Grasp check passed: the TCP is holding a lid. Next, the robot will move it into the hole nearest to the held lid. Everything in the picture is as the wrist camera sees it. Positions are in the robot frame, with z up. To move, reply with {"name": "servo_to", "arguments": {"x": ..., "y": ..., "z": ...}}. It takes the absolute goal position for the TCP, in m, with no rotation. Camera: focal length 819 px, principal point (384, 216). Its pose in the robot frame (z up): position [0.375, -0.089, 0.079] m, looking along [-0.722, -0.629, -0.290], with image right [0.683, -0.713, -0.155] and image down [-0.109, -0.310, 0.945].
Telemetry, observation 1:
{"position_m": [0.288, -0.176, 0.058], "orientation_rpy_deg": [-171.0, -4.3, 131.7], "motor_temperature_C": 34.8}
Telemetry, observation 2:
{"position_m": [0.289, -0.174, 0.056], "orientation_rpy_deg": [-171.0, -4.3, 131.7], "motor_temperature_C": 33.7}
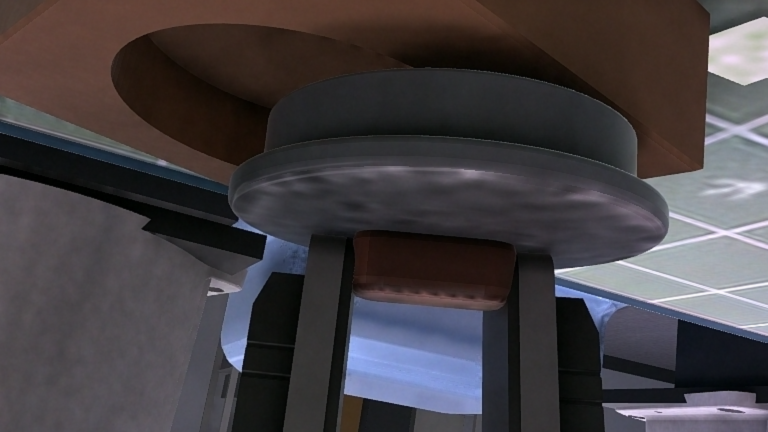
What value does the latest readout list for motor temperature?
33.7 C
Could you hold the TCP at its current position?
{"name": "servo_to", "arguments": {"x": 0.289, "y": -0.174, "z": 0.056}}
